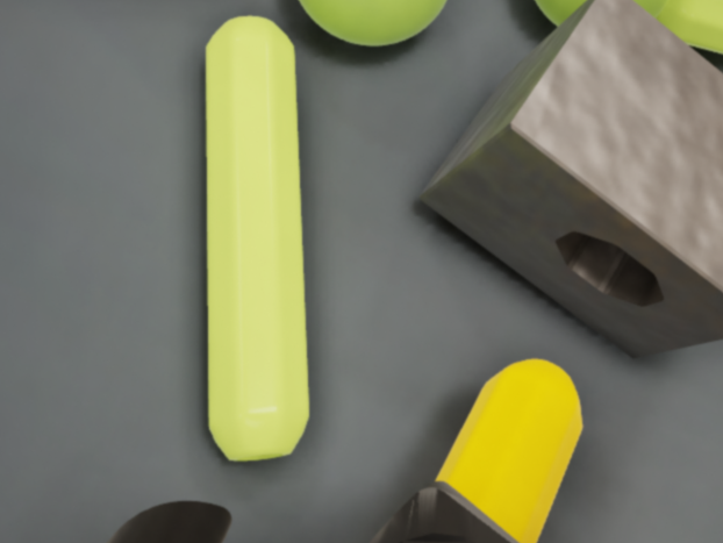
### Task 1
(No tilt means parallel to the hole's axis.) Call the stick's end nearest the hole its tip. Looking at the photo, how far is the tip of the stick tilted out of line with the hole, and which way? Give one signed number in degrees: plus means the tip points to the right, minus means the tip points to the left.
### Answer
-4°
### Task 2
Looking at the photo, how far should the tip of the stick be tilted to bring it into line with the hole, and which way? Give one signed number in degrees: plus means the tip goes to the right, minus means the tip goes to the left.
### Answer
4°
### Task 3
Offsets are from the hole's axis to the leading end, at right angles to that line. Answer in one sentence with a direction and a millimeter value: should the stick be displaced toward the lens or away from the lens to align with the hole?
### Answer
It should be displaced 1.9 mm toward the lens.
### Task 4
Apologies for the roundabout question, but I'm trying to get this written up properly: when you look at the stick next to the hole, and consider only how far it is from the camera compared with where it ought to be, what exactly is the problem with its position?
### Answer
It's too far from the camera
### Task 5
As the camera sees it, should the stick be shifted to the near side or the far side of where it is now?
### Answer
the near side
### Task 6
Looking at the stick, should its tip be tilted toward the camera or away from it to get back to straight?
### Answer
toward
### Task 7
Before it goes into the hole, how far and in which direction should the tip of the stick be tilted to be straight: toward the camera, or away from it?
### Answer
21° toward the camera
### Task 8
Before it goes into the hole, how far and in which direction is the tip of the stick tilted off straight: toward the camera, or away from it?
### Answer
21° away from the camera
